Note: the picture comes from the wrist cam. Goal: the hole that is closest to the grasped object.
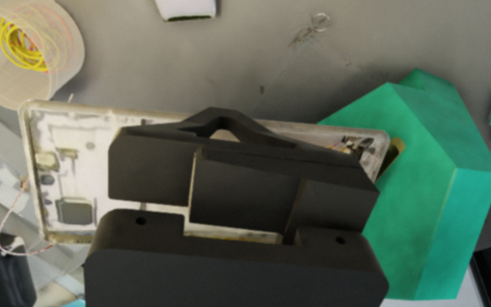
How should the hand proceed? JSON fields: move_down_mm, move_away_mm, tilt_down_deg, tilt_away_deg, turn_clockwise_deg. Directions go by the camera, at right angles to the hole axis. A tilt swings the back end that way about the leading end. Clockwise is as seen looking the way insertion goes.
{"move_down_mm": 0.1, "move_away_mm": 18.3, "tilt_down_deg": -2, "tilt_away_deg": -13, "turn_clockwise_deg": 13}
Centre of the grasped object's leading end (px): [366, 196]
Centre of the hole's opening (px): [354, 195]
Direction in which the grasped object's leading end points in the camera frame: [0.99, 0.06, 0.15]
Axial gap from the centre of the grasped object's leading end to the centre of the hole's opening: 0.8 cm
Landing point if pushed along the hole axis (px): [378, 197]
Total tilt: 13°
